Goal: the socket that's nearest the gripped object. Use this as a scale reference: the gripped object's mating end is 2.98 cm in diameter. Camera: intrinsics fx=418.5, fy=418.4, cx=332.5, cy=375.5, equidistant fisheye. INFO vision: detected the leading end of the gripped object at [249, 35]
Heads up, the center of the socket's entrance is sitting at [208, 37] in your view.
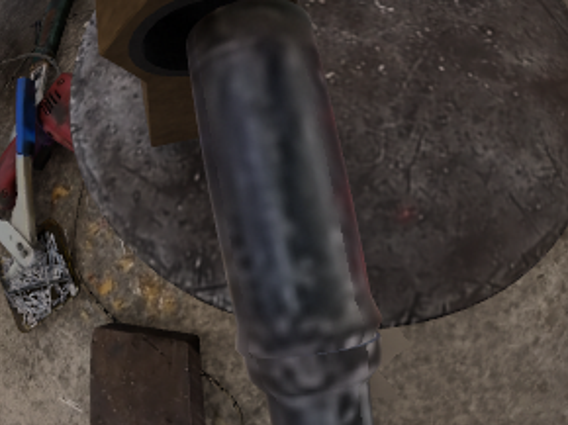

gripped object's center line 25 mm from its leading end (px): [267, 123]
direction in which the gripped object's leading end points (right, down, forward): [-0.20, -0.95, -0.23]
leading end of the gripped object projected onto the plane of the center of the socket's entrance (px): [248, 32]
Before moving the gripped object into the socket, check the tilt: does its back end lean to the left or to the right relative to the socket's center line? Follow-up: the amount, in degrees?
1° left
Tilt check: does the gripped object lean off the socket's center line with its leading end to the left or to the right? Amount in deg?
1° right
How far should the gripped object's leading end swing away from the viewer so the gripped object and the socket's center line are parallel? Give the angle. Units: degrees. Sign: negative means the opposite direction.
-2
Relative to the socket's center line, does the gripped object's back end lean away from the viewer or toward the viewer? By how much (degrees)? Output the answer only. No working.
2° toward
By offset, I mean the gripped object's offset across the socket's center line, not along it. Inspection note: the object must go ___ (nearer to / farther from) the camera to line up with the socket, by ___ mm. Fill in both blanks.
Nearer to, 1.7 mm
